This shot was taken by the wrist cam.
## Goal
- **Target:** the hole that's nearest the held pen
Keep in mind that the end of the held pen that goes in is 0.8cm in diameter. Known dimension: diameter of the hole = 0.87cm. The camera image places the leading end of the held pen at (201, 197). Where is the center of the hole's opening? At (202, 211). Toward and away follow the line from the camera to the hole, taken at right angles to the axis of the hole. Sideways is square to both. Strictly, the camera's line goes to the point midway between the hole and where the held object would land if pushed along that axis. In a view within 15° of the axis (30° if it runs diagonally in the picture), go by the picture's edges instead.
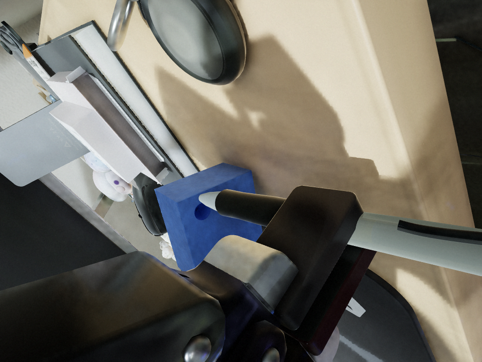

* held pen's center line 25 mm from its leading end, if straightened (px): (232, 212)
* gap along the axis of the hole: 3 mm
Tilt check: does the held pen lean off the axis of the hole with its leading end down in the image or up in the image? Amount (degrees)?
9 degrees down
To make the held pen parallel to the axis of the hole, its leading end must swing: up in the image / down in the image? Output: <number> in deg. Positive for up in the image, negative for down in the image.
9
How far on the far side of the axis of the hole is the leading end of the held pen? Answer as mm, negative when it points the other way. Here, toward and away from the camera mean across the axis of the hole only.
-6
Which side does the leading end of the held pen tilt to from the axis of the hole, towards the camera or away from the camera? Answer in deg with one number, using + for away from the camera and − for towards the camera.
-1
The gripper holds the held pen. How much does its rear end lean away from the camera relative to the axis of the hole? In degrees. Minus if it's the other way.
1
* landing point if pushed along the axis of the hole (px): (199, 196)
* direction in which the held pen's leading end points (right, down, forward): [-0.66, -0.07, 0.75]
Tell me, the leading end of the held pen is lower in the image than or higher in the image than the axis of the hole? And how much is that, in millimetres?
5 mm higher
